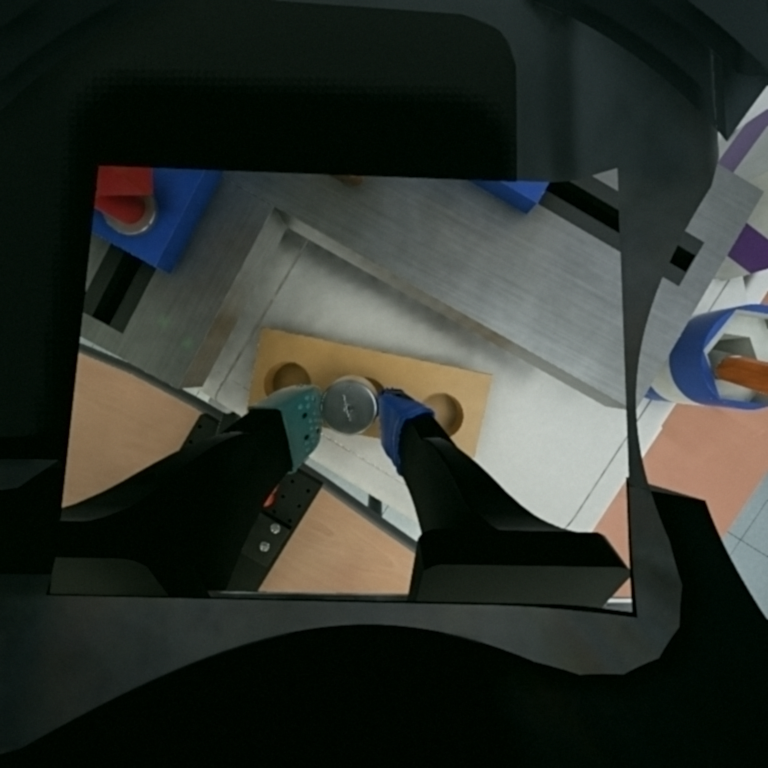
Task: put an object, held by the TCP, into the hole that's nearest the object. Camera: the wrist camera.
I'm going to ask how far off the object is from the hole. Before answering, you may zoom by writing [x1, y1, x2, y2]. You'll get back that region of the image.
[310, 330, 430, 450]
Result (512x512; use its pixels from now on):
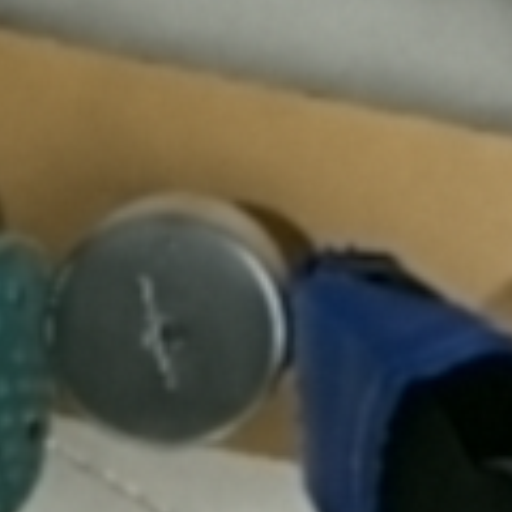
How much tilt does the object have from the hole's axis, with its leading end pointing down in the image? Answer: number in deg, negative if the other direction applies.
-6
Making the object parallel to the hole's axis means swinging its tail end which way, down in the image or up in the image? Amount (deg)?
up, 6 degrees
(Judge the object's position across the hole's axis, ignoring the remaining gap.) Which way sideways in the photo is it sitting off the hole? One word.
left
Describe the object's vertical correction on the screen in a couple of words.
Move it down
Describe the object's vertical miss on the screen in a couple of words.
Too far up
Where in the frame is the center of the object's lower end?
(181, 302)
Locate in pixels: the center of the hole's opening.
(231, 301)
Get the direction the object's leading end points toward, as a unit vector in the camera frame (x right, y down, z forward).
[-0.01, -0.15, 0.99]
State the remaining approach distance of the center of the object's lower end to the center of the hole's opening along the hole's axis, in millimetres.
Unclear when looking along the axis: roughly 6 to 22 mm. A side view would help.
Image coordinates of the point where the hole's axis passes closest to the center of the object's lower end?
(221, 318)
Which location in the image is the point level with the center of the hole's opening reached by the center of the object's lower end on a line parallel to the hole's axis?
(196, 287)
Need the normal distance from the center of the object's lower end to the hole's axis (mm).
5 mm
